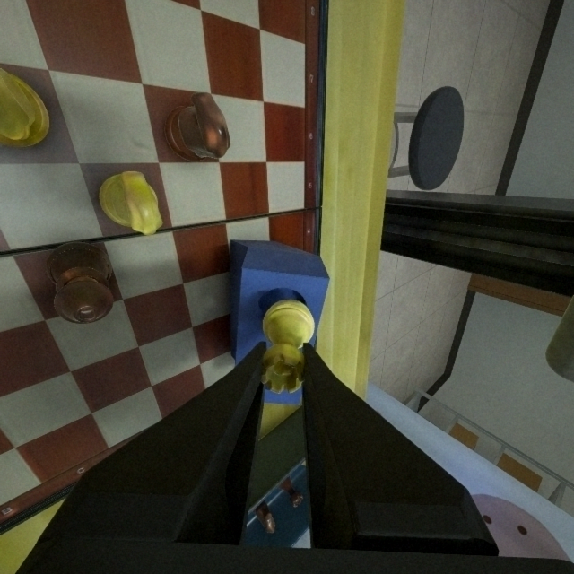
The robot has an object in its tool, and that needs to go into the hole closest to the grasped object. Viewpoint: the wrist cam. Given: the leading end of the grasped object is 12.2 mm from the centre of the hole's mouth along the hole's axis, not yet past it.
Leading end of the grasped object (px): [289, 319]
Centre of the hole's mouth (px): [281, 310]
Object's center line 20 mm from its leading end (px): [286, 341]
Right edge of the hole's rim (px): [307, 309]
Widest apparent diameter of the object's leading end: 46 px
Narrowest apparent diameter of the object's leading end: 40 px
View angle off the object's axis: 30°
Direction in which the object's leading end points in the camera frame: [0.07, -0.38, 0.92]
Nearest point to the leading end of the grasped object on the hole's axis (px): [282, 322]

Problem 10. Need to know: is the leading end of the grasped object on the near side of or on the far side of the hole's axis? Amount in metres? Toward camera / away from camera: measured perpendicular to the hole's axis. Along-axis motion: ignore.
Near side, 0.0021 m

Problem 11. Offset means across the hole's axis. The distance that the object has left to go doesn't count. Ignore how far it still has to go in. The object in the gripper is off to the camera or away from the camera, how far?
To the camera, 2.1 mm.

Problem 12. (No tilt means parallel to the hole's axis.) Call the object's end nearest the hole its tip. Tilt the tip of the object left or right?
Left

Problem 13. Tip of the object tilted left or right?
Right

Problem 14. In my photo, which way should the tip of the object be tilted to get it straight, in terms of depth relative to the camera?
Toward the camera
